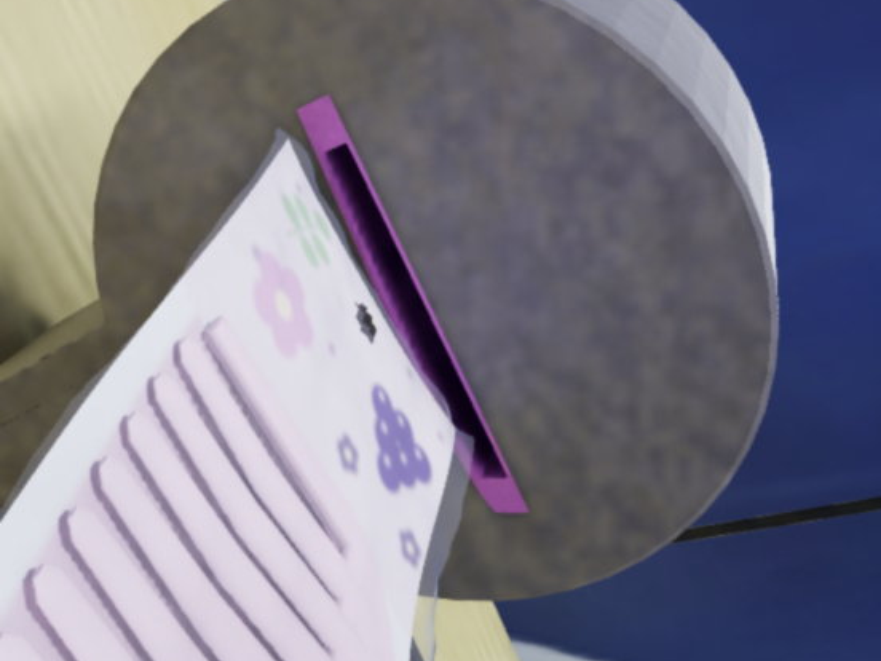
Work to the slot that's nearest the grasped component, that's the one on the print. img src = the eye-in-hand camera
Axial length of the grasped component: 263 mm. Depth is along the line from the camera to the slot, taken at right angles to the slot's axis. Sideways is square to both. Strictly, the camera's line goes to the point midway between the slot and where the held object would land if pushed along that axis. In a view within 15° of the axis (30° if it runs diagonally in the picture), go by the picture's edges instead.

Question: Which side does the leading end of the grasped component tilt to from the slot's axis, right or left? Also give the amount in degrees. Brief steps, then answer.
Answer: Leading end at (380, 291)
50 mm back along its center line: (323, 477)
If it were straight, that would be at (251, 461)
The difference has a component of 67.6 px right
At about 8.13 px/mm, that's 67.6 / 8.13 = 8.3 mm
Its rear end leans asin(8.3 / 50) = 10° that way, so its leading end points left
Answer: 10° left
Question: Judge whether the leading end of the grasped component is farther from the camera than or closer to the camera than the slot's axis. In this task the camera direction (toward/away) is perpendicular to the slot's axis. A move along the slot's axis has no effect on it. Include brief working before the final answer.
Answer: Leading end at (380, 291), slot at (414, 325)
Gap along the axis ≈ 3.2 mm
Pushed straight in, it lands at (386, 283)
Its miss has a component of 18.8 px closer to the camera
Scale that way ≈ 5.0 px/mm
Offset = 18.8 / 5.0 = 3.8 mm
Answer: closer
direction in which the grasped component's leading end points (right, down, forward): [0.03, -0.45, 0.89]
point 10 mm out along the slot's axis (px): (396, 352)
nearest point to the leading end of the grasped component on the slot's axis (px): (409, 334)
